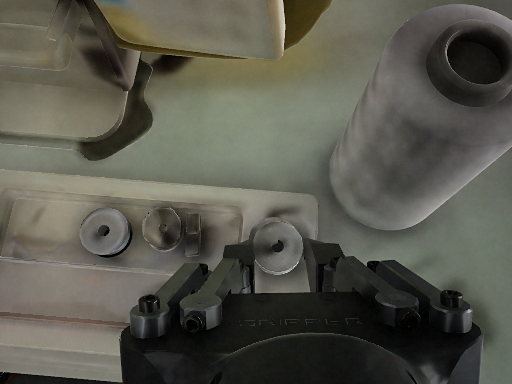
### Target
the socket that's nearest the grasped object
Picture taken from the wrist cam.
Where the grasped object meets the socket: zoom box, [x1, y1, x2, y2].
[210, 180, 340, 310]
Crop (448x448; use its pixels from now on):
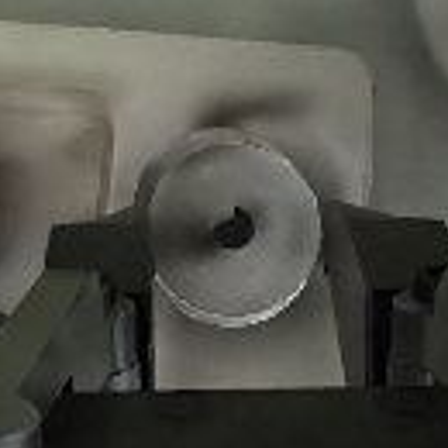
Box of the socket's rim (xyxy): [129, 126, 310, 304]
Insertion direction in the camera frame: [-0.01, 0.30, 0.95]
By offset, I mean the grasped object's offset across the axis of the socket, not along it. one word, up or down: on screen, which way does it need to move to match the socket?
up
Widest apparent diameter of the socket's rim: 181 px
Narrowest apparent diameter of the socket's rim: 175 px
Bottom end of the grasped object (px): [230, 241]
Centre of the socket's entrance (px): [219, 214]
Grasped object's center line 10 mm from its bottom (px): [232, 229]
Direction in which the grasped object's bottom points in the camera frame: [0.00, 0.30, 0.95]
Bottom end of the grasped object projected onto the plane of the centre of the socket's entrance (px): [229, 243]
